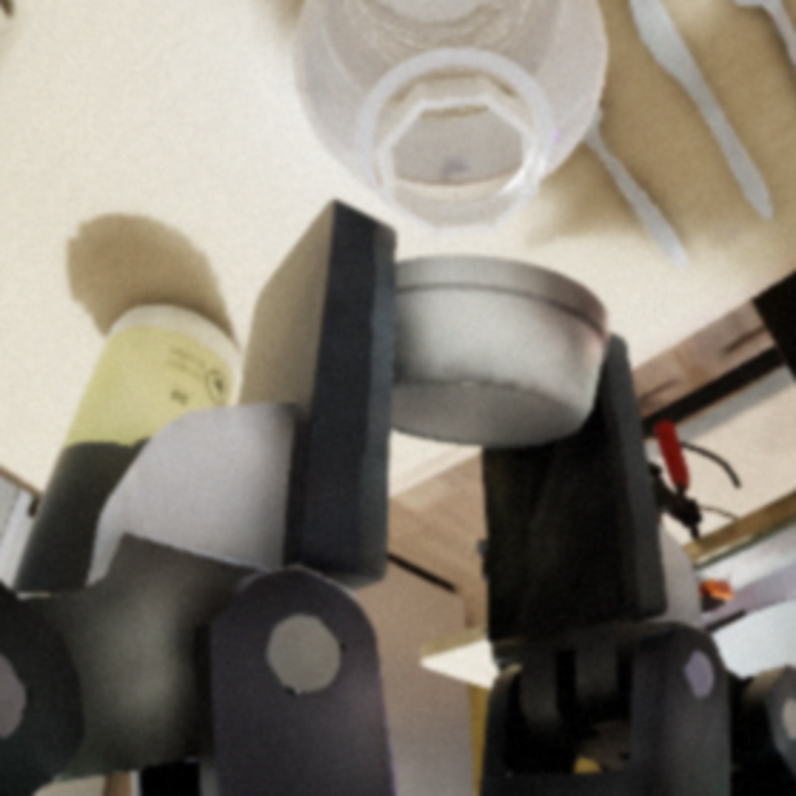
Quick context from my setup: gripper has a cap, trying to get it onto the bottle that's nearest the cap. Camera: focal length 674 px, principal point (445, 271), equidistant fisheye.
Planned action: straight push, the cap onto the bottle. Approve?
Not yet. Swing the cap's tail end 11.2° to the right and 22.1° toward the viewer, pivoting on its leading end. Shift the cap 4 mm toward the viewer. Then slide it straight on.
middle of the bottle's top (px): (460, 170)
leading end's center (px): (475, 321)
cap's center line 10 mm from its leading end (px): (466, 404)
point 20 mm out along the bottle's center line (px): (469, 250)
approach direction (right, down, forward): [-0.04, -0.61, 0.79]
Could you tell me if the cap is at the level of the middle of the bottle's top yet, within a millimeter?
no
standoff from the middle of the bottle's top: 29 mm
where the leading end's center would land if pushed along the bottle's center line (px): (460, 192)
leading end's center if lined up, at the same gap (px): (475, 295)
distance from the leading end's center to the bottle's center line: 4 mm
